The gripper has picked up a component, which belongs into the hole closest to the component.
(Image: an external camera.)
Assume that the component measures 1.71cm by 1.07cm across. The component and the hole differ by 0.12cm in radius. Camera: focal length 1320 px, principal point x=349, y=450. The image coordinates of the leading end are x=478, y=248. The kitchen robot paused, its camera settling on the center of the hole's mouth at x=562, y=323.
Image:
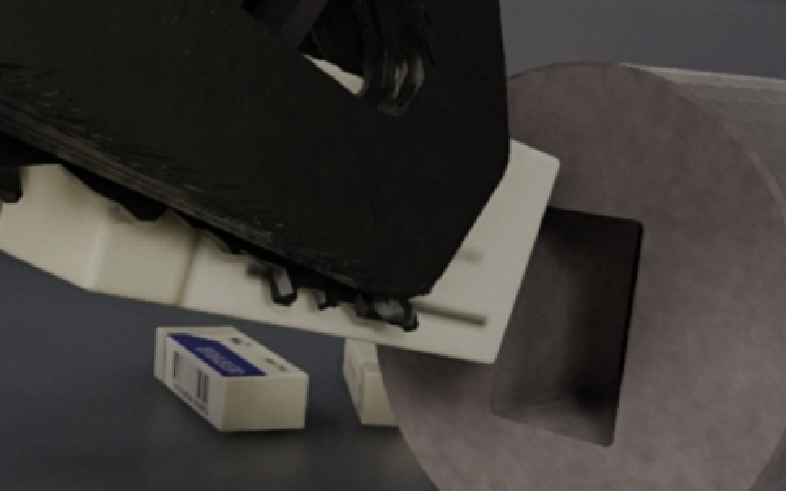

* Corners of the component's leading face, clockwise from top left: x=462, y=134, x=564, y=160, x=496, y=366, x=400, y=328
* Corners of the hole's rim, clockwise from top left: x=513, y=200, x=644, y=221, x=612, y=449, x=488, y=414
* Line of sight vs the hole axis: 33 degrees
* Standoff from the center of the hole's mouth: 8.4 mm
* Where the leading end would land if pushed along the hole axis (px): x=535, y=243
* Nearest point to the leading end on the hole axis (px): x=507, y=333

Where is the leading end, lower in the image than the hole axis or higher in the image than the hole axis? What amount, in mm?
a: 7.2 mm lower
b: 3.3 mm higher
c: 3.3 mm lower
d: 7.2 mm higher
d

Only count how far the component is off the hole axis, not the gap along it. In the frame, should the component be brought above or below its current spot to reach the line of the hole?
Below

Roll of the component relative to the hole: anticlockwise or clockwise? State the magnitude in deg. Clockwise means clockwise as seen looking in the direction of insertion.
6 degrees clockwise

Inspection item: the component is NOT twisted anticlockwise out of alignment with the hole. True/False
True

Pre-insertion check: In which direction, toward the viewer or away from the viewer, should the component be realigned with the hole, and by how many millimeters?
Toward the viewer, 1.8 mm

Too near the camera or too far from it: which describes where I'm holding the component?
Too far from it.

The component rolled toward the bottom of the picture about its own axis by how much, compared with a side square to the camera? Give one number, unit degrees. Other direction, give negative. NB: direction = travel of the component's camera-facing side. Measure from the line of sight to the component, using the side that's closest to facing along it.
1

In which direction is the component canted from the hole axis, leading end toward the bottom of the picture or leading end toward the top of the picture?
Down

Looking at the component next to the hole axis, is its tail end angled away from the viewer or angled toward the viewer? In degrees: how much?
2 degrees toward
